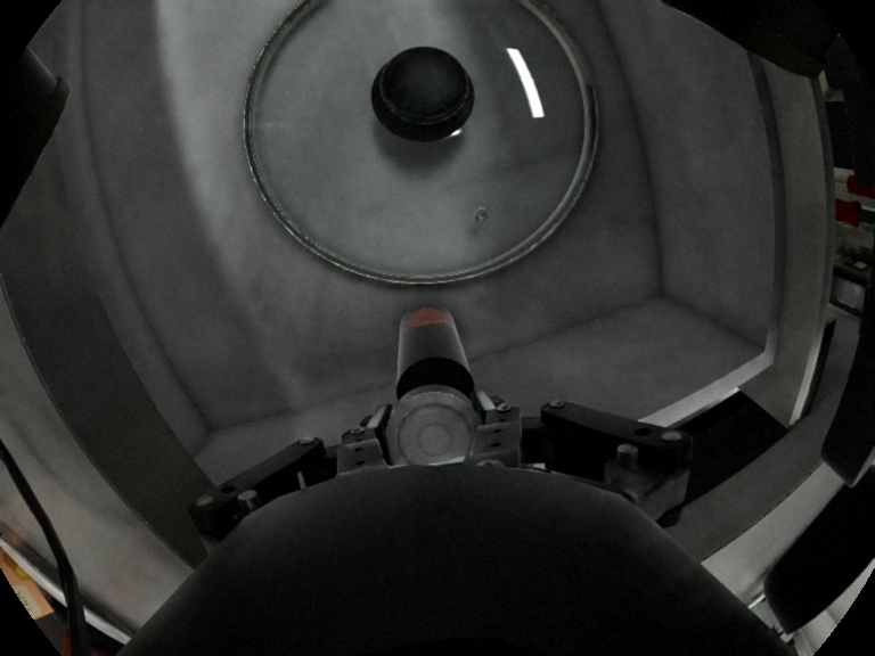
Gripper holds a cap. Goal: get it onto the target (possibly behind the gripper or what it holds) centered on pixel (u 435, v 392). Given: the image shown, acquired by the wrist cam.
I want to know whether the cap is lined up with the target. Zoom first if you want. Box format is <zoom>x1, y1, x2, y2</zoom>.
<zoom>340, 320, 530, 510</zoom>
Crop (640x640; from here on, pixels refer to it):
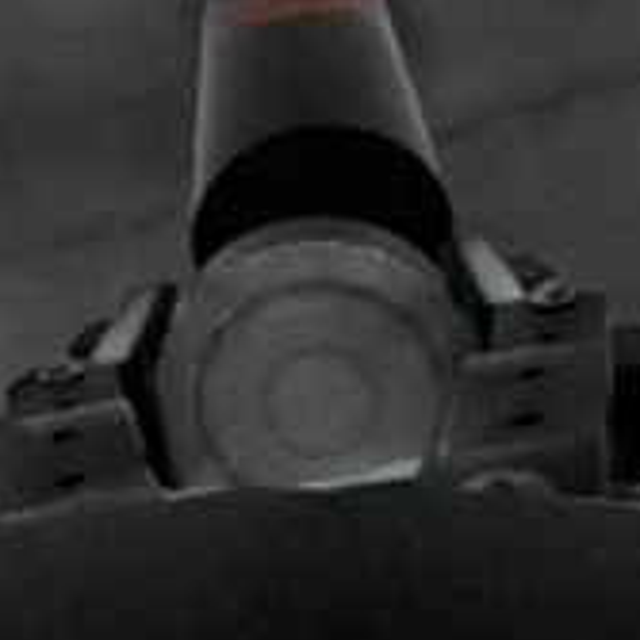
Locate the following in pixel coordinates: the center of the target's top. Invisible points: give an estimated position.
(323, 242)
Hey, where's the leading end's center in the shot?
(319, 366)
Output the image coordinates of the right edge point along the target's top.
(455, 225)
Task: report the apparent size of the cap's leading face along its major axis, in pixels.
307
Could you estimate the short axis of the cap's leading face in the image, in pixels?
283
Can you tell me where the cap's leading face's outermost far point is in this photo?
(335, 501)
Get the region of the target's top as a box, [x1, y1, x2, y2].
[191, 124, 453, 346]
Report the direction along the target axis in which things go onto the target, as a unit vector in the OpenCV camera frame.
[-0.08, -0.38, 0.92]
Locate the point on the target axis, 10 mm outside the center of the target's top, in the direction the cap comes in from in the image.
(328, 279)
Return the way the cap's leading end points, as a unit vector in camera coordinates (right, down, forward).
[-0.02, -0.07, 1.00]
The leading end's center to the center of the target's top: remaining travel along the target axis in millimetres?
29.4 mm
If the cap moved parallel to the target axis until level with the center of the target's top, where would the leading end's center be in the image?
(305, 245)
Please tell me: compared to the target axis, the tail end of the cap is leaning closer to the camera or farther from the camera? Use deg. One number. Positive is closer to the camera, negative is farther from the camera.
19
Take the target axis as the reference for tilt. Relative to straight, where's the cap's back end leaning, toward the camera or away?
It's leaning toward the camera.
